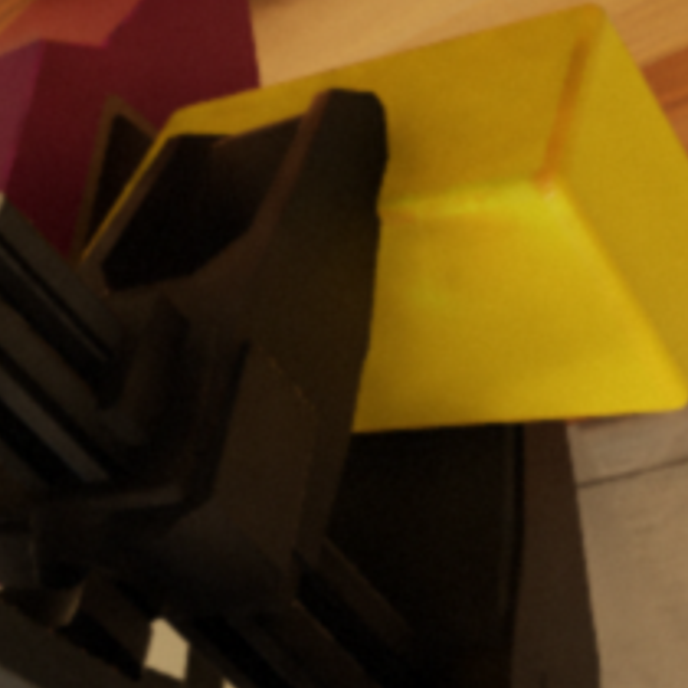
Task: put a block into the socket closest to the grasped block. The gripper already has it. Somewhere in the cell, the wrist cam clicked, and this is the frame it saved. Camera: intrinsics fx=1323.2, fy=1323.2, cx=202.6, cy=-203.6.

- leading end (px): (184, 269)
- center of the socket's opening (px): (170, 275)
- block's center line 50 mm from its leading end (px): (550, 207)
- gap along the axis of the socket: 2 mm
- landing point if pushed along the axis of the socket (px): (170, 273)

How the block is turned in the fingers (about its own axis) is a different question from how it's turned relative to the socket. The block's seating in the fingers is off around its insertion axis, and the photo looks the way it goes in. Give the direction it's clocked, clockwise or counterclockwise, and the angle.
clockwise, 7.9°

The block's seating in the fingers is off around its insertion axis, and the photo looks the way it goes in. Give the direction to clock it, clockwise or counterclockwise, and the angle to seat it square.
counterclockwise, 7.9°

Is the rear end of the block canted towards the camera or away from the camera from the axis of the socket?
towards

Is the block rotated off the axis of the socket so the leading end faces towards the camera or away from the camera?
away

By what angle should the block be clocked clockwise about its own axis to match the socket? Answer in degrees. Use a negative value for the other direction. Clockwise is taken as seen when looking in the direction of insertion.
-18.3

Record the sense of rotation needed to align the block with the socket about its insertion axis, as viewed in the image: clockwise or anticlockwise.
anticlockwise

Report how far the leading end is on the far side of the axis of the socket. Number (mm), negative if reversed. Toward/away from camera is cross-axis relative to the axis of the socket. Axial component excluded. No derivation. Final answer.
0

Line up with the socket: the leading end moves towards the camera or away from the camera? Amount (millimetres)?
0 mm

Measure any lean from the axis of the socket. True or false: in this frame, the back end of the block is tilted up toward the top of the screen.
False

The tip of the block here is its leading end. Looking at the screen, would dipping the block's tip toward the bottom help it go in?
Yes
